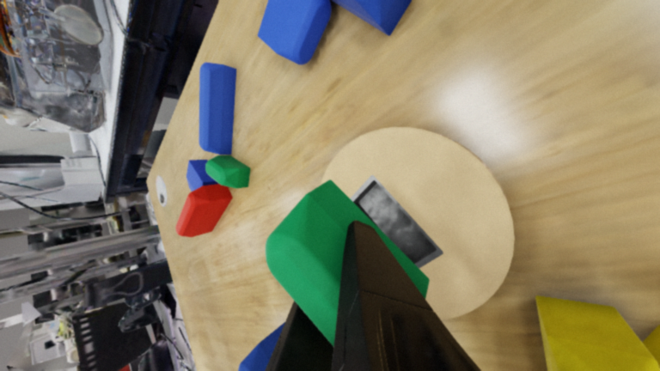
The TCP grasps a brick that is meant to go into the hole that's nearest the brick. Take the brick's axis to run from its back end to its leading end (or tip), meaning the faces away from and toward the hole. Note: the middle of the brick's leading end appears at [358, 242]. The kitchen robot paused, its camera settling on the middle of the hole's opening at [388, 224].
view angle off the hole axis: 28.3 deg
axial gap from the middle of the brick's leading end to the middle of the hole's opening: 62.5 mm
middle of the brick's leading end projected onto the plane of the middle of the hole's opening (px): [400, 214]
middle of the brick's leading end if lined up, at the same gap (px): [342, 255]
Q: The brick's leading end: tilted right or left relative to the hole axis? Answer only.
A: left
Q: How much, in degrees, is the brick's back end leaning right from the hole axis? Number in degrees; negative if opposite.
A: 5.3
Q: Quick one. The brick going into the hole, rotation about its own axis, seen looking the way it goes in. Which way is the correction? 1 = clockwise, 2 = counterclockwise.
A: 2
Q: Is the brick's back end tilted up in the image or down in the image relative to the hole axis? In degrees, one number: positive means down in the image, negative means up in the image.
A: 12.9
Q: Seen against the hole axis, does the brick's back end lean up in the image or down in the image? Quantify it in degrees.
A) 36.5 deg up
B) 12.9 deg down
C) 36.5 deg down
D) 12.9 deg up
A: B
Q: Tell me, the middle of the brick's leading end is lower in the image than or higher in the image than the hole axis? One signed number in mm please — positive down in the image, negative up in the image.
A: -10.4
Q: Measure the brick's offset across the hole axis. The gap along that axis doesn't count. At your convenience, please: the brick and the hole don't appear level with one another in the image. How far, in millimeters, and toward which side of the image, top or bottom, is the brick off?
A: Toward the top, 10.4 mm
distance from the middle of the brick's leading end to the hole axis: 14.0 mm
